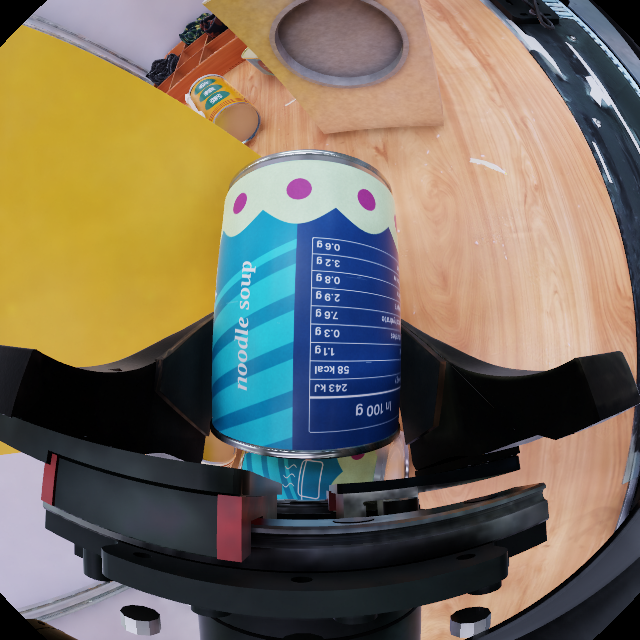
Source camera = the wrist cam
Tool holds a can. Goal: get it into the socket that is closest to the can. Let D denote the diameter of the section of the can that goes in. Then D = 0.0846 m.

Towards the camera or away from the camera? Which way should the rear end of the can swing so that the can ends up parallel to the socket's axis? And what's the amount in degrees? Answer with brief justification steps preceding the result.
If it were straight, the can would be seen about 68° from end-on
It's seen about 60° from end-on
Its rear end leans 68 - 60 = 8° towards the camera, so its leading end points away from the camera
Answer: Away, 8°
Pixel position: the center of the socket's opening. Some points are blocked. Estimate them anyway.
x=338, y=45
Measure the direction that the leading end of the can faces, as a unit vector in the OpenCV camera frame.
[0.02, -0.99, 0.11]
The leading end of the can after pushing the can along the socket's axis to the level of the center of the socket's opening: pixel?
x=338, y=44
